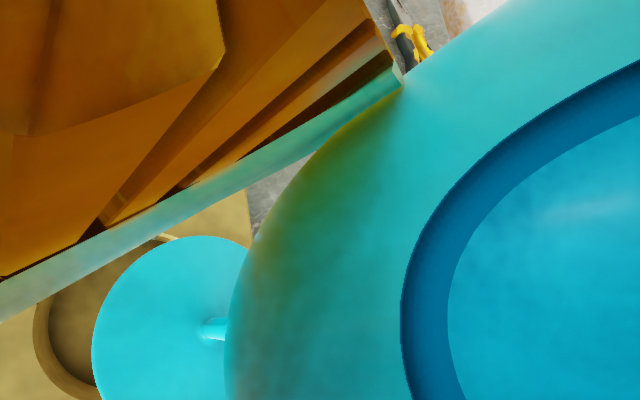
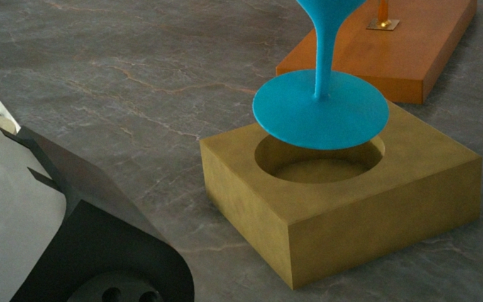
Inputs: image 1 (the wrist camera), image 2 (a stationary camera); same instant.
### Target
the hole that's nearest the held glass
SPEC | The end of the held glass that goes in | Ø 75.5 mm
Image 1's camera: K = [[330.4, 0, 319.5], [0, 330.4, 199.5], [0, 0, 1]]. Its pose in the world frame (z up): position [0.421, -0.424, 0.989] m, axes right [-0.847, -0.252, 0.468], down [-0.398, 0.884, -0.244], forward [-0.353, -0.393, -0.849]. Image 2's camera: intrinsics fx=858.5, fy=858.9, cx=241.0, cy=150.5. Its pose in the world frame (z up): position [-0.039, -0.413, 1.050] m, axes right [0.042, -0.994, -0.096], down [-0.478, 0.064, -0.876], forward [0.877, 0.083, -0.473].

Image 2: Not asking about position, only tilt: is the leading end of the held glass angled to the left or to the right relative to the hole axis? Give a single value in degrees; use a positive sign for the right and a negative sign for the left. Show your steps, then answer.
Leading end at x=320, y=108
50 mm back along its center line: x=326, y=30
If it were straight, that would be at x=315, y=23
The difference has a component of 10.6 px to the right
At about 1.92 px/mm, that's 10.6 / 1.92 = 5.5 mm
Its back end leans asin(5.5 / 50) = 6° that way, so its leading end points to the left
Answer: -6

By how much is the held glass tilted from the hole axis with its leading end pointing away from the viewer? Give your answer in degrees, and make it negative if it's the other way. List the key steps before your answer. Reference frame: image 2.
If it were straight, the held glass would be seen about 64° from end-on
It's seen about 55° from end-on
Its back end leans 64 - 55 = 9° toward the viewer, so its leading end points away from the viewer
Answer: 9

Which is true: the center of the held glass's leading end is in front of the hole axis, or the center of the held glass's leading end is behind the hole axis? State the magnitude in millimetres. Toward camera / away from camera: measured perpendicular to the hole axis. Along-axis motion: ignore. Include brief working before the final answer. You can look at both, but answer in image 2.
Leading end at x=320, y=108, hole at x=319, y=150
Gap along the axis ≈ 39.7 mm
Pushed straight in, it lands at x=324, y=170
Its miss has a component of 20.2 px toward the viewer
Scale that way ≈ 0.83 px/mm
Offset = 20.2 / 0.83 = 24.3 mm
Answer: In front, 24.3 mm

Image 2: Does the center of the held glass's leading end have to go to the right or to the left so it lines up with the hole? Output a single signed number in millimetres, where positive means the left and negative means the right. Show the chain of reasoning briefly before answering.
Leading end at x=320, y=108, hole at x=319, y=150
Gap along the axis ≈ 39.7 mm
Pushed straight in, it lands at x=324, y=170
Its miss has a component of 3.9 px to the right
Scale that way ≈ 1.7 px/mm
Offset = 3.9 / 1.7 = 2.3 mm
Answer: 2.3

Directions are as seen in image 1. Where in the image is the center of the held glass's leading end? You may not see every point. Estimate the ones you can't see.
x=203, y=327

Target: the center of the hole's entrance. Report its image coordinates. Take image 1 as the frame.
x=138, y=312

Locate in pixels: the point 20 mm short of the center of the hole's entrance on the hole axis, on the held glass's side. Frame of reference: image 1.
x=138, y=314

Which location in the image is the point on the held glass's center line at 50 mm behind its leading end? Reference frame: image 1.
x=267, y=330

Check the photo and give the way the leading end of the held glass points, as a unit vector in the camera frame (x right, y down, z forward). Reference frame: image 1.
[-0.63, 0.27, 0.73]

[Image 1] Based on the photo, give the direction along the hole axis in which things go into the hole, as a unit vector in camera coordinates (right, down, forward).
[-0.47, 0.24, 0.85]

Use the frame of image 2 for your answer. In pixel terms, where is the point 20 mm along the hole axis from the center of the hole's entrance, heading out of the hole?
x=317, y=120

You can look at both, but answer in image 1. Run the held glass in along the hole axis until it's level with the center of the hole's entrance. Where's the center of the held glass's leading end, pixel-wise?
x=190, y=321
